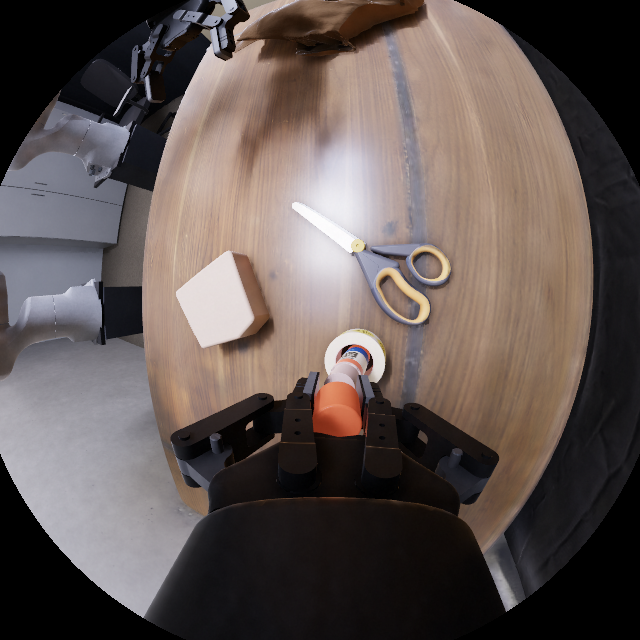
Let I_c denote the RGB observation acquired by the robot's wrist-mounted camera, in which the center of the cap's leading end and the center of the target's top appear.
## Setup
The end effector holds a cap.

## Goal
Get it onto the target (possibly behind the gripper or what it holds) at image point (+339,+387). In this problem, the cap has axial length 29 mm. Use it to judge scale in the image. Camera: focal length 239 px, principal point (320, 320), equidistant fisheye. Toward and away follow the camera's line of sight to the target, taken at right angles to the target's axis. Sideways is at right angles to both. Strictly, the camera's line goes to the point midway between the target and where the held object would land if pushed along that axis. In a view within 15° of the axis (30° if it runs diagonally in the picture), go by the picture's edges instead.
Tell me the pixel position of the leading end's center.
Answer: (337, 400)

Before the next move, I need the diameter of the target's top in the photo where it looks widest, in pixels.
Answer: 32

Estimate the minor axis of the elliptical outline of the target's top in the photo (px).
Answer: 29

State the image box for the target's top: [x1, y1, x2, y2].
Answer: [323, 372, 355, 402]

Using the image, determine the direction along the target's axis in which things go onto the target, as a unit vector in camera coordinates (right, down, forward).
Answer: [0.29, -0.10, 0.95]

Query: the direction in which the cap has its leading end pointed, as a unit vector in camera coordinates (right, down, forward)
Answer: [0.08, -0.17, 0.98]

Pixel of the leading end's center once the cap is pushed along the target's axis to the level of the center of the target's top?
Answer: (345, 385)

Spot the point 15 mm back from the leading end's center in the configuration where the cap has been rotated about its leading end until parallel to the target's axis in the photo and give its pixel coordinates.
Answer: (331, 411)

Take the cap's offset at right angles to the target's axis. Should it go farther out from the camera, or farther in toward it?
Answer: Farther out from the camera, 4.7 mm.

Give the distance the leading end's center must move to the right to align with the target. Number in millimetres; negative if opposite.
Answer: -3.3

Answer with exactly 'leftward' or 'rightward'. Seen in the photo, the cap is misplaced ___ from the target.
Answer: rightward

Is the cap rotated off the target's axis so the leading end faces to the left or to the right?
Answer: left

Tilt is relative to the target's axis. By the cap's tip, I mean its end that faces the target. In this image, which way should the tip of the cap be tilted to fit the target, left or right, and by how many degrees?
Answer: Right, 13 degrees
